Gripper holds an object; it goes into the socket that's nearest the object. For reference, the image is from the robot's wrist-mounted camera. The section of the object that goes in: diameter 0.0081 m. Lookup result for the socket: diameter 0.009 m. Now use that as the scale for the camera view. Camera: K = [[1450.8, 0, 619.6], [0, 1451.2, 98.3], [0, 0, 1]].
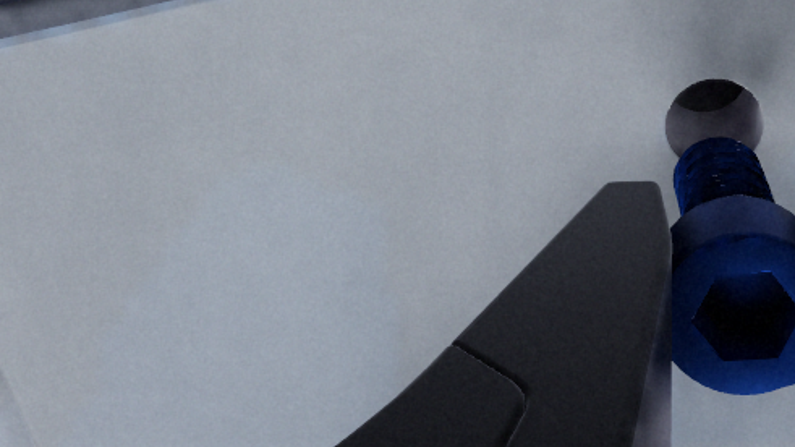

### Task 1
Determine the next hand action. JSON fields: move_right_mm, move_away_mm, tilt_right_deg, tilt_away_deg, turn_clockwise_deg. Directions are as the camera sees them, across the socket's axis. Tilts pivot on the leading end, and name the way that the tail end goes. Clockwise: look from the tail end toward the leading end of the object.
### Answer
{"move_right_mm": 0.5, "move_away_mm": -1.6, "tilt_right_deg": -1, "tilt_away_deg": 5, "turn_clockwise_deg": 0}
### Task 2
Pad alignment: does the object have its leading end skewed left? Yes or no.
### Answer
No
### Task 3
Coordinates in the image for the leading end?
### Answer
[717, 177]
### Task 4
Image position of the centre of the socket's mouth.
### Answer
[714, 125]
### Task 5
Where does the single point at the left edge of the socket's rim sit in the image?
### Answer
[666, 133]
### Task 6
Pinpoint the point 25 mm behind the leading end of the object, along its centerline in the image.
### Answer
[743, 297]
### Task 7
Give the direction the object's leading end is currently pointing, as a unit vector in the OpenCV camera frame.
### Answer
[-0.01, -0.29, 0.96]
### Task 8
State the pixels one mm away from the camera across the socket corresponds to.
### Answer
9.9
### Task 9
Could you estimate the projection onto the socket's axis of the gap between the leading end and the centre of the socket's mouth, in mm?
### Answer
7.8 mm
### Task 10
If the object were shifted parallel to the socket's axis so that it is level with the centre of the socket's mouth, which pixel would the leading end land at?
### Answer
[711, 141]
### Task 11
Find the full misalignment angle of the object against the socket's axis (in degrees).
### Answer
4.9°
